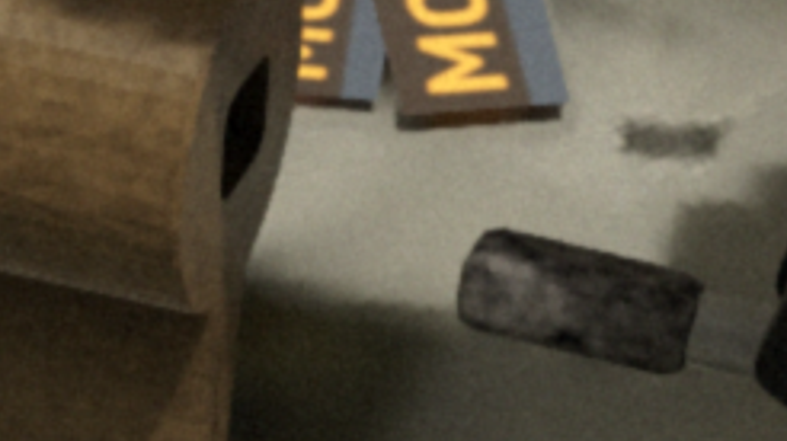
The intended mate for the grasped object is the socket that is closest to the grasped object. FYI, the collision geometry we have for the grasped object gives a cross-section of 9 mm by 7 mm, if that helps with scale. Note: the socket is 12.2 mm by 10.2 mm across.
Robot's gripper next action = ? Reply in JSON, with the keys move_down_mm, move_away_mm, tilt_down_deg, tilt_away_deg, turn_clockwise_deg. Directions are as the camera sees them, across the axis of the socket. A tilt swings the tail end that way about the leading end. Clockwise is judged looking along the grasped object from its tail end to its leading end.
{"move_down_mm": -8.0, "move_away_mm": 2.5, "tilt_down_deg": -1, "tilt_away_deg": 0, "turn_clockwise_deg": -9}
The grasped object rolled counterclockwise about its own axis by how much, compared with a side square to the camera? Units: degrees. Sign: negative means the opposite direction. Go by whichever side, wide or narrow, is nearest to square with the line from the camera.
24
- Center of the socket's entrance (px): x=245, y=127
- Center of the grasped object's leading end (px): x=465, y=272
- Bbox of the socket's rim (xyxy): [220, 56, 269, 199]
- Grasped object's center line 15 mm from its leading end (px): x=639, y=314
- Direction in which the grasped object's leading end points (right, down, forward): [-0.97, -0.22, 0.09]
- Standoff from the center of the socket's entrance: 21.8 mm
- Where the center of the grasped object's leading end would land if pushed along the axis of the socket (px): x=217, y=217
